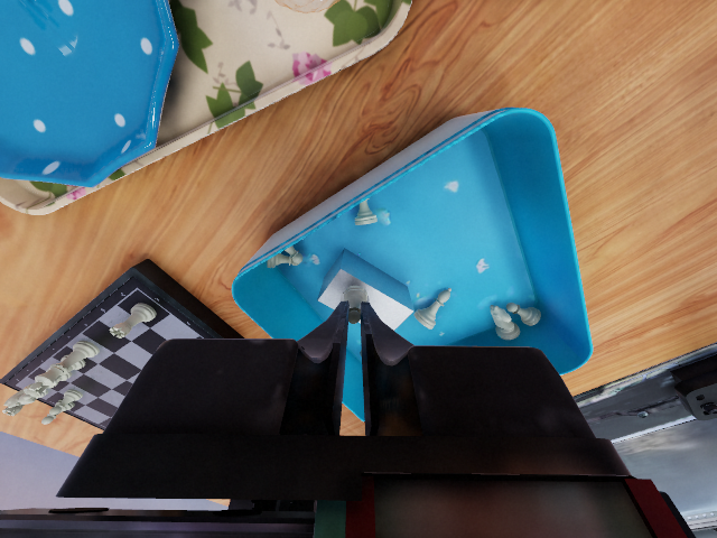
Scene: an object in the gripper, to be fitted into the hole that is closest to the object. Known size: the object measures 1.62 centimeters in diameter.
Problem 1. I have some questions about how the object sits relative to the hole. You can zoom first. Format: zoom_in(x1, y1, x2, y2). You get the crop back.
zoom_in(300, 230, 420, 350)
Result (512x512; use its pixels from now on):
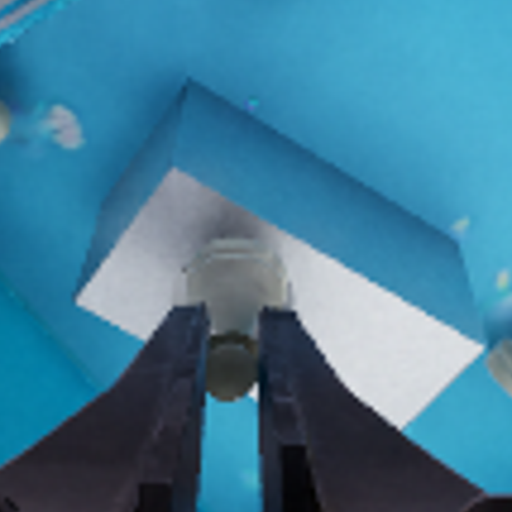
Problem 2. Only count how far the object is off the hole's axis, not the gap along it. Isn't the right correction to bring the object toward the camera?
No
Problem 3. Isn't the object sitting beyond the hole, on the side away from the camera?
No
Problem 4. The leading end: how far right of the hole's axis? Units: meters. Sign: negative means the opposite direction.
0.000
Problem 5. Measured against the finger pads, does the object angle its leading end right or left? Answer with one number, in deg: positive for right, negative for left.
3
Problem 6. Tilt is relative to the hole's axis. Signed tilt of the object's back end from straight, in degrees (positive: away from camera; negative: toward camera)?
+11°
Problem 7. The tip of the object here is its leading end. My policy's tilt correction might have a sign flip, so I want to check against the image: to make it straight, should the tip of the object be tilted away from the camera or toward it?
The tip should be tilted away from the camera.
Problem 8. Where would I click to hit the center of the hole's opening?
x=232, y=301
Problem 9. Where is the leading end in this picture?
x=237, y=272
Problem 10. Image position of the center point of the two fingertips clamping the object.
x=231, y=299
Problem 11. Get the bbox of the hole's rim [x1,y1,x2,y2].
[170, 249, 294, 350]
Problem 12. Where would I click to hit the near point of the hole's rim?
x=236, y=249
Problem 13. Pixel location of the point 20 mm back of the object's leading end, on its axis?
x=229, y=371
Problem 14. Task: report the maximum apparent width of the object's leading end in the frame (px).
100 px
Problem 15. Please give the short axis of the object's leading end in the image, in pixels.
70 px
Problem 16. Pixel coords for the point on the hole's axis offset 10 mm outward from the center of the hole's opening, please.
x=229, y=339
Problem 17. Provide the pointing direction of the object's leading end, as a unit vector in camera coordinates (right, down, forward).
[0.05, -0.64, 0.77]
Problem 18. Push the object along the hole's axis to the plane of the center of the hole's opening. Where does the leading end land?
x=238, y=258
